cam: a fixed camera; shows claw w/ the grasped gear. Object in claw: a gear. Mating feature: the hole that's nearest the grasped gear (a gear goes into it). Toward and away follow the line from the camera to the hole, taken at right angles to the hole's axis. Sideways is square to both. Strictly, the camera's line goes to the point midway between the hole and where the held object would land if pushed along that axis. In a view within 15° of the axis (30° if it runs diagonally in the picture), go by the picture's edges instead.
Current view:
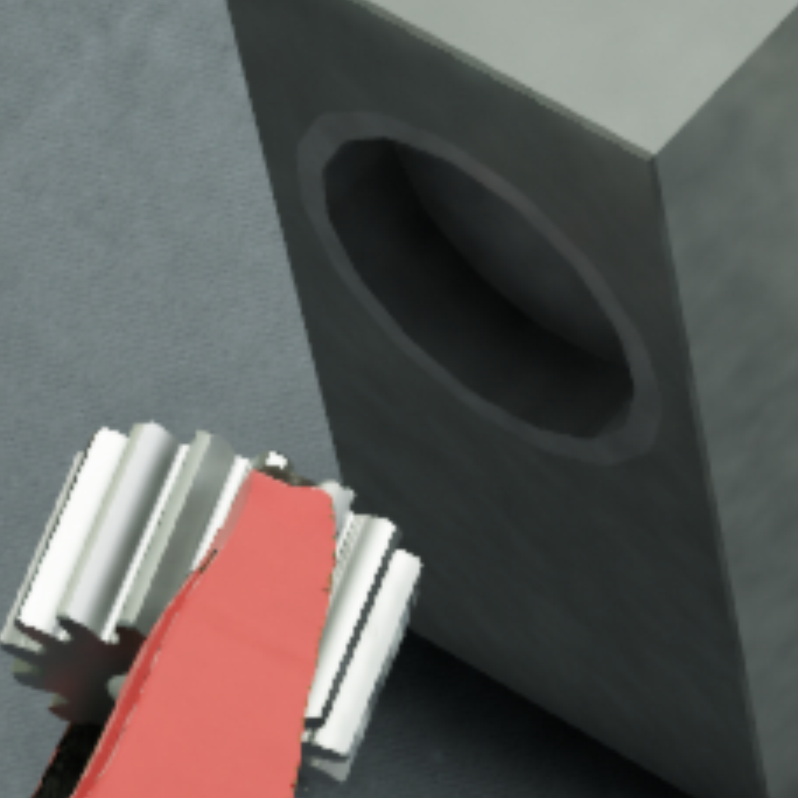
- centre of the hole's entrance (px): (476, 289)
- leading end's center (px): (251, 516)
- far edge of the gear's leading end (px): (203, 568)
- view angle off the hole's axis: 65.2°
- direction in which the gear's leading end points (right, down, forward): [0.34, -0.84, 0.42]
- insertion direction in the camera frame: [0.63, -0.65, 0.43]
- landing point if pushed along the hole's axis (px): (471, 286)

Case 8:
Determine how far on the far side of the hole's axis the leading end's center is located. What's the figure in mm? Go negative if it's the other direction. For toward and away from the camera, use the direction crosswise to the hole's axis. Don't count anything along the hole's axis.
0.4

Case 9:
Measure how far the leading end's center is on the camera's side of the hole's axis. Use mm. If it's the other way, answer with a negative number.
-0.4

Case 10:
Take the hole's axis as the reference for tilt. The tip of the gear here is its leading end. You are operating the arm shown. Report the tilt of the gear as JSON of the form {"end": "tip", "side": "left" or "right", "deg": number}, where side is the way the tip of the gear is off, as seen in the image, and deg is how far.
{"end": "tip", "side": "left", "deg": 19.9}

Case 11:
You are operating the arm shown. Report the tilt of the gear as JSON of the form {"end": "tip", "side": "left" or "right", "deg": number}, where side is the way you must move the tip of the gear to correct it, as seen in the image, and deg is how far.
{"end": "tip", "side": "right", "deg": 19.9}

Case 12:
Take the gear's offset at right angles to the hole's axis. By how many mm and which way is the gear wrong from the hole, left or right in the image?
0.7 mm left

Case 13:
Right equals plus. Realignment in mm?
0.7 mm
